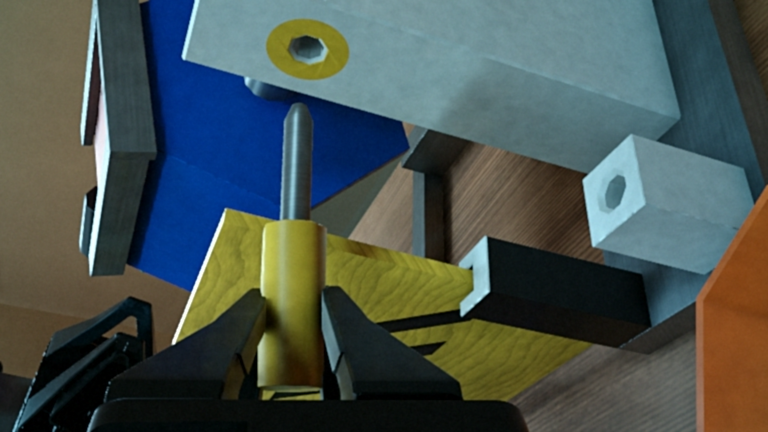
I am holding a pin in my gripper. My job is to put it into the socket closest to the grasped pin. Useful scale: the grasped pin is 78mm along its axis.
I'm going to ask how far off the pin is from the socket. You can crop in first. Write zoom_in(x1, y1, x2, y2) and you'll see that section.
zoom_in(160, 0, 460, 300)
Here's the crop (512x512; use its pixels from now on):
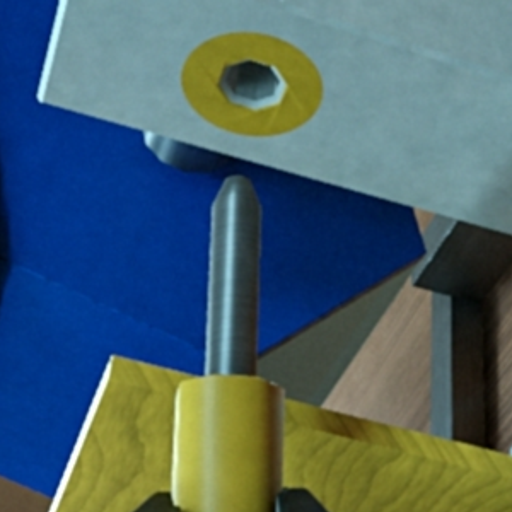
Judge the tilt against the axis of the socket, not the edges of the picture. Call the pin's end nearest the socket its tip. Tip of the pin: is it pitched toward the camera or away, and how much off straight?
Toward, 15°
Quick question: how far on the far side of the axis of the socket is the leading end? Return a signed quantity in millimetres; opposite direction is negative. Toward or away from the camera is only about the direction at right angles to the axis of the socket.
-7.8
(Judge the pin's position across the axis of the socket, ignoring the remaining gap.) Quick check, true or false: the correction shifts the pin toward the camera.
False
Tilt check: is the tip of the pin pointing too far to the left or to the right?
left
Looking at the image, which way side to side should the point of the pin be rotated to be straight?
Right
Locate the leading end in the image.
(238, 180)
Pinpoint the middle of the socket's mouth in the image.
(252, 86)
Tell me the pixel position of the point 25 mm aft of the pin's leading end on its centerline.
(232, 322)
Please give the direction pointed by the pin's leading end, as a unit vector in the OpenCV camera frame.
[0.00, -0.95, 0.31]
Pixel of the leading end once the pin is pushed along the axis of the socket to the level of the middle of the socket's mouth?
(252, 54)
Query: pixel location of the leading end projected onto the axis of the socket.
(237, 211)
